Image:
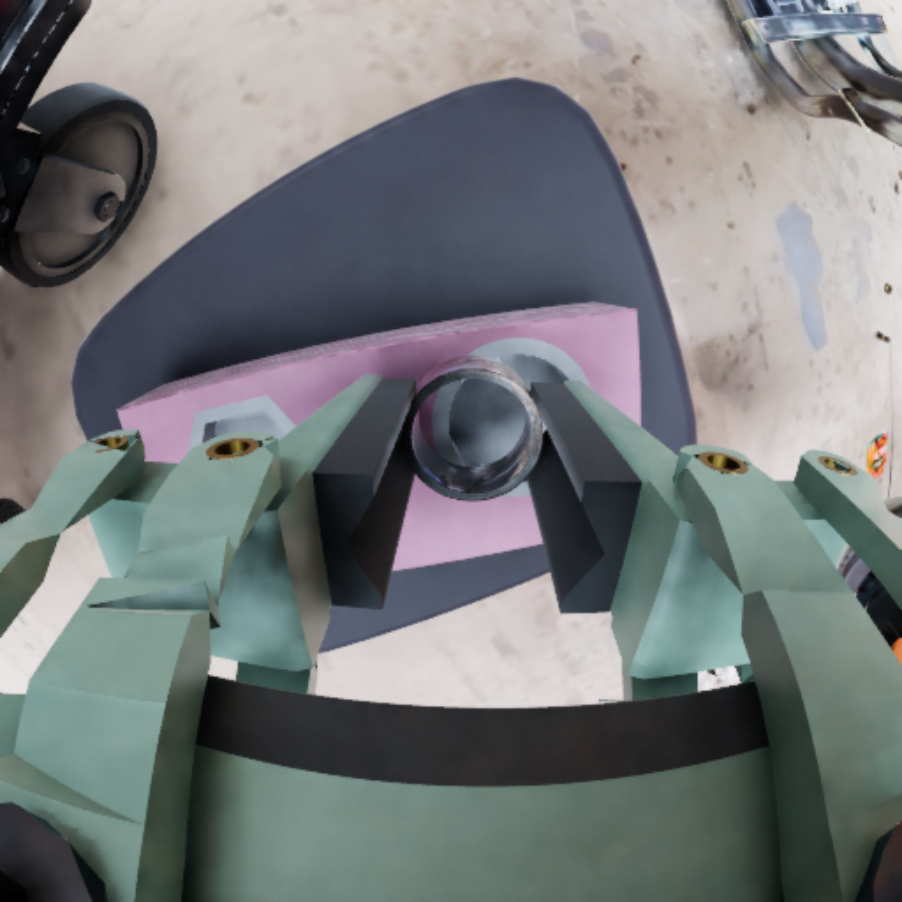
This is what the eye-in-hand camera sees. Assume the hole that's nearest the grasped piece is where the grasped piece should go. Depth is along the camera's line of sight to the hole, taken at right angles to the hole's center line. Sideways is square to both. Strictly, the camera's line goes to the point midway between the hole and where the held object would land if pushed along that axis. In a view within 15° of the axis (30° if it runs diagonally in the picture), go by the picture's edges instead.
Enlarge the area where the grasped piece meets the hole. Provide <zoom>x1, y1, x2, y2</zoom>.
<zoom>300, 180, 660, 540</zoom>
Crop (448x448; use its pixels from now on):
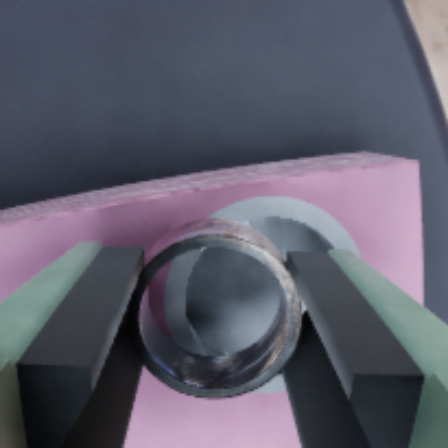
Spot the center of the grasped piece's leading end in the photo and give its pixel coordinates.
(214, 295)
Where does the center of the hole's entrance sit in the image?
(269, 300)
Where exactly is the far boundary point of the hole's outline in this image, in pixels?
(306, 364)
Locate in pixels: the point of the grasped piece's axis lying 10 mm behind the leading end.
(214, 312)
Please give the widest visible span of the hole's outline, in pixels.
167
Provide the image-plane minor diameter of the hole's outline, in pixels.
155
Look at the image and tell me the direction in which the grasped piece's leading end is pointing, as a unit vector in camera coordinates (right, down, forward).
[0.04, -0.37, 0.93]
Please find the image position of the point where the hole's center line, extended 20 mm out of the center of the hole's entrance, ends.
(296, 337)
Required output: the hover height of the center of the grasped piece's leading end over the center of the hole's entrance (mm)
3.8
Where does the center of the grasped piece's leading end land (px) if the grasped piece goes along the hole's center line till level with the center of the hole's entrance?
(211, 289)
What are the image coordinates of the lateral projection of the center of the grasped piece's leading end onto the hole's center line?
(273, 306)
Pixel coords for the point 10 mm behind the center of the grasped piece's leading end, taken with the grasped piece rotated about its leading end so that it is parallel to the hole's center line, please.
(222, 312)
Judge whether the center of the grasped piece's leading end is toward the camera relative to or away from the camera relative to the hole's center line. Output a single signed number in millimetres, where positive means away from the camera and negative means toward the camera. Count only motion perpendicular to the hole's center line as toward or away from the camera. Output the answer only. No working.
-8.3
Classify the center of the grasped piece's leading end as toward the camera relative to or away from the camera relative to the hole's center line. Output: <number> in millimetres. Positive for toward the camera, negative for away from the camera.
8.3
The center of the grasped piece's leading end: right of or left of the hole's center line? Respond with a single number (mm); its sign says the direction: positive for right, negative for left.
-8.6
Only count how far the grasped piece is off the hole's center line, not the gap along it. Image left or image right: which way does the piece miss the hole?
Image left
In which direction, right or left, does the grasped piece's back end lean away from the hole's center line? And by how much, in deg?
7° left
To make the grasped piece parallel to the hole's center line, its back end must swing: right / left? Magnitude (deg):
7° right
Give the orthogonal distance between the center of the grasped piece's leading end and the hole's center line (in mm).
12.0
